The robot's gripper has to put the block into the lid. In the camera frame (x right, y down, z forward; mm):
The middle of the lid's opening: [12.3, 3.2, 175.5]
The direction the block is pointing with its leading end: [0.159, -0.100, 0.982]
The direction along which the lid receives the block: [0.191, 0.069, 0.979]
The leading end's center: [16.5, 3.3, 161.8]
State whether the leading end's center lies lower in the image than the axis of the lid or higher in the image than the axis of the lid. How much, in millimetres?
1.1 mm lower

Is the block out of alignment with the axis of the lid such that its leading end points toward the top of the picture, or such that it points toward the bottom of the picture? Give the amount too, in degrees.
10° up

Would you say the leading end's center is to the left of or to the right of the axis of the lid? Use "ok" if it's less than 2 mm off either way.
Right

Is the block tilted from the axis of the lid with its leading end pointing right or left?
Left
